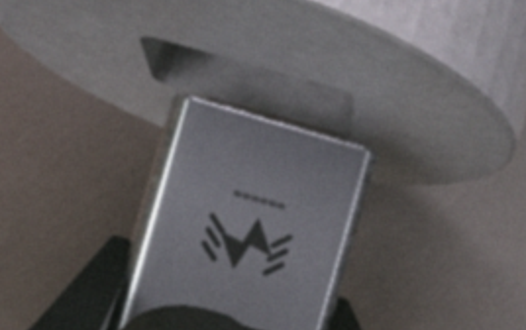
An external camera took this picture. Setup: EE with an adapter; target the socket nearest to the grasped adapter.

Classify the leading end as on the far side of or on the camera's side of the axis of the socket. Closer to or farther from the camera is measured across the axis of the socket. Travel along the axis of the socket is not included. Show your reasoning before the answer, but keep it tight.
Leading end at (274, 122), socket at (249, 86)
Gap along the axis ≈ 4.9 mm
Pushed straight in, it lands at (280, 100)
Its miss has a component of 3.9 px away from the camera
Scale that way ≈ 1.43 px/mm
Offset = 3.9 / 1.43 = 2.7 mm
=> Far side
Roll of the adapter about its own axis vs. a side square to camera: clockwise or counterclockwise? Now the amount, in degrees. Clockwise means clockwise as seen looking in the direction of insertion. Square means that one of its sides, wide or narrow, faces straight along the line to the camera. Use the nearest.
Clockwise, 6°
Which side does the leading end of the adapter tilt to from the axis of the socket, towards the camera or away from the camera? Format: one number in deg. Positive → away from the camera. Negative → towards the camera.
-14
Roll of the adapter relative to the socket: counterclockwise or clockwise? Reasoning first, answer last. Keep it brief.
Across its leading end, its midline runs from (174, 93) to (371, 150)
Matched to the socket, that would run from (176, 94) to (372, 150)
So it's rolled about 12° clockwise
=> Clockwise
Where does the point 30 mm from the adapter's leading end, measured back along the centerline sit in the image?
(234, 261)
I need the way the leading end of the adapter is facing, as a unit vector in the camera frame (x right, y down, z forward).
[0.28, -0.96, 0.01]
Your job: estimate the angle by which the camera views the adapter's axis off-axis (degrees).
88°
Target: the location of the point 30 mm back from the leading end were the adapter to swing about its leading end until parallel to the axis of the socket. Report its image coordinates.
(232, 259)
